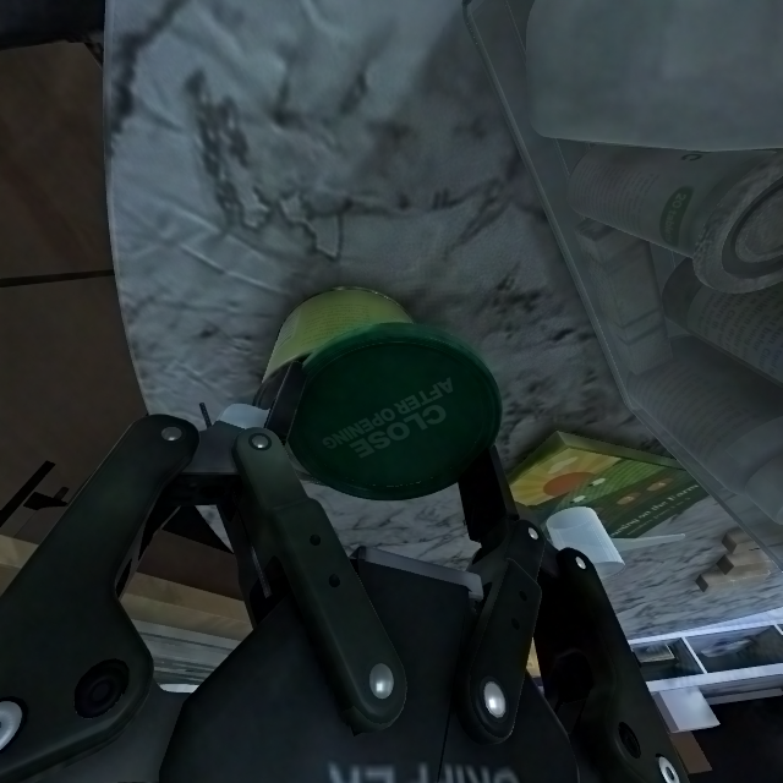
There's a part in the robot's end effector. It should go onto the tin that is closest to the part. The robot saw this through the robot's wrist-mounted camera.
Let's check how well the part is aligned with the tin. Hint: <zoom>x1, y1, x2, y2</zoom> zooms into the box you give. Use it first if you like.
<zoom>130, 100, 570, 540</zoom>
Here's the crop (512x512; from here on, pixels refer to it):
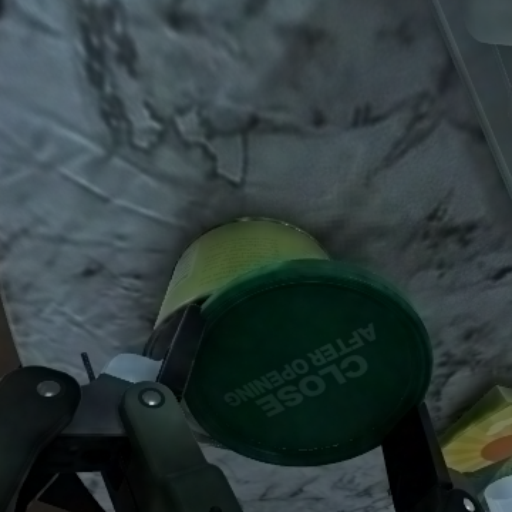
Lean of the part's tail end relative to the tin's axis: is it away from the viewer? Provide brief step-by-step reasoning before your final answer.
Leading end at [306, 372]
10 mm back along its center line: [307, 391]
If it were straight, that would be at [308, 393]
The difference has a component of 1.3 px toward the viewer
At about 2.09 px/mm, that's 1.3 / 2.09 = 0.6 mm
Its tail end leans asin(0.6 / 10) = 3° that way, so its leading end points away from the viewer
Answer: No
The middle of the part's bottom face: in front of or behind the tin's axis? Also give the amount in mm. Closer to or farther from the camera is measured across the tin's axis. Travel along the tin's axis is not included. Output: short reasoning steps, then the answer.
Leading end at [306, 372], tin at [256, 384]
Gap along the axis ≈ 6.4 mm
Pushed straight on, it lands at [304, 361]
Its miss has a component of 20.0 px toward the viewer
Scale that way ≈ 1.96 px/mm
Offset = 20.0 / 1.96 = 10.2 mm
Answer: 10.2 mm in front
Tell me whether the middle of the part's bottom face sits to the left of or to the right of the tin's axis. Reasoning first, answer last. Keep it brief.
Leading end at [306, 372], tin at [256, 384]
Gap along the axis ≈ 6.4 mm
Pushed straight on, it lands at [304, 361]
Its miss has a component of 49.1 px to the right
Scale that way ≈ 2.65 px/mm
Offset = 49.1 / 2.65 = 18.5 mm
Answer: Right
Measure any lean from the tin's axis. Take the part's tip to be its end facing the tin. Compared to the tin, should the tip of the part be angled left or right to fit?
Left.
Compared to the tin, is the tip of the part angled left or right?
Right.
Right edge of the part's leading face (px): [427, 369]
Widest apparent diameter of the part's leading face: 248 px
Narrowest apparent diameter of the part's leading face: 195 px
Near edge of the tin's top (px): [245, 287]
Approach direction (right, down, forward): [-0.09, -0.61, 0.79]
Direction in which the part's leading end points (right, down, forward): [-0.04, -0.57, 0.82]
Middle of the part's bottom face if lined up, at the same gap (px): [256, 396]
